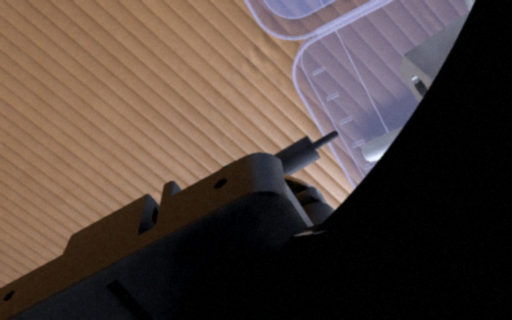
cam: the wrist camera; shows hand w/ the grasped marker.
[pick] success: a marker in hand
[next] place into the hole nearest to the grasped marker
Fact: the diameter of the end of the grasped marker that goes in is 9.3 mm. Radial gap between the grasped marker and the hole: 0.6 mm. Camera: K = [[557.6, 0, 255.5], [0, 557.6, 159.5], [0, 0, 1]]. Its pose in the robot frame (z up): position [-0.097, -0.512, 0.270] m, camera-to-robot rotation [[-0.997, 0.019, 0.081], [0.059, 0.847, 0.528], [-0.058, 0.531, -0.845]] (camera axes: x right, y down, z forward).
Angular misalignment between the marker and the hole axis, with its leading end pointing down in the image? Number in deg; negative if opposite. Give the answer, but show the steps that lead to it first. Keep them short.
Leading end at (338, 132)
20 mm back along its center line: (288, 162)
If it were straight, that would be at (289, 164)
The difference has a component of 2.9 px up in the image
At about 2.9 px/mm, that's 2.9 / 2.9 = 1.0 mm
Its rear end leans asin(1.0 / 20) = 3° that way, so its leading end points down in the image
Final answer: 3

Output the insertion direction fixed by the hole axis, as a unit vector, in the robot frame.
[-0.84, -0.43, -0.32]

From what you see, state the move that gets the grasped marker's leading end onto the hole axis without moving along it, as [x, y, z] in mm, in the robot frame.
[-1.6, 2.0, 1.5]

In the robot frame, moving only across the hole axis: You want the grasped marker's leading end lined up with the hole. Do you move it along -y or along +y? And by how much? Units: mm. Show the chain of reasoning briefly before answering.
Move down in the image ≈ 3.0 mm, along [-0.53, 0.71, 0.45]
Move farther from the camera ≈ -0.2 mm, along [0.04, 0.55, -0.83]
y: 3.0 × 0.71 + -0.2 × 0.55 = 2.0 mm
Final answer: +y, 2.0 mm

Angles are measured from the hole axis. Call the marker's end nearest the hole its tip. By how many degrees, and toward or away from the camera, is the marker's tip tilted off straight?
5 degrees, toward the camera.

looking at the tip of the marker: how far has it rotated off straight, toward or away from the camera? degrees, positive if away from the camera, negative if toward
-5°
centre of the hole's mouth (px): (421, 88)
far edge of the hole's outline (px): (417, 90)
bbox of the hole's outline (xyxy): [412, 75, 430, 101]
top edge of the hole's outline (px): (412, 75)
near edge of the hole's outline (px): (425, 85)
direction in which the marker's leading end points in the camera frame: [0.85, -0.51, -0.12]
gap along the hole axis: 31.8 mm
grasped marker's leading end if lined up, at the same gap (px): (343, 139)
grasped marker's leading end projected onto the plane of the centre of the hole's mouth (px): (416, 81)
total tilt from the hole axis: 6°
